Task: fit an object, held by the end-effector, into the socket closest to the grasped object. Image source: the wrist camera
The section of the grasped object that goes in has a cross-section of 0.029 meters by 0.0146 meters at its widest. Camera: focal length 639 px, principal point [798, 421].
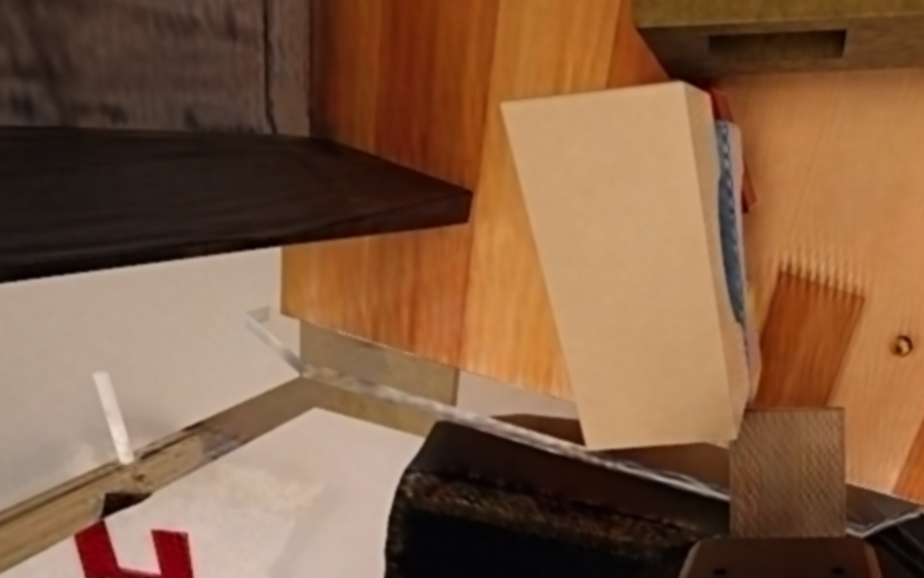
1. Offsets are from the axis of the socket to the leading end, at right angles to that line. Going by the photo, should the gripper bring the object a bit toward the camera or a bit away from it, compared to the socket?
A bit toward the camera, 7 mm.
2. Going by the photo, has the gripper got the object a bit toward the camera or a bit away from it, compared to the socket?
A bit away from the camera, 7 mm.
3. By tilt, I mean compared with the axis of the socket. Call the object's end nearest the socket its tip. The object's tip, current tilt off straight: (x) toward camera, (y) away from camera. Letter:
y
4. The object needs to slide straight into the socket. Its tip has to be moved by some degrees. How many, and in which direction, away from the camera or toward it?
9 degrees, toward the camera.
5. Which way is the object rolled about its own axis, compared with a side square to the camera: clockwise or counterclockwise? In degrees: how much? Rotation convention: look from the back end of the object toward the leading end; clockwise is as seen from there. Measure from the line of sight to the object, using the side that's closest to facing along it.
counterclockwise, 1 deg
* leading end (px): [787, 408]
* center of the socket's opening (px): [774, 47]
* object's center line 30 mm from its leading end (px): [789, 522]
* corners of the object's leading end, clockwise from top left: [728, 409], [734, 408], [840, 406], [845, 407]
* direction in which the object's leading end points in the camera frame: [-0.02, -1.00, -0.04]
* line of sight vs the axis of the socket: 71 deg
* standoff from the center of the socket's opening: 83 mm
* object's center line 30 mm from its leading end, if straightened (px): [791, 517]
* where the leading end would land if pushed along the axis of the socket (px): [774, 58]
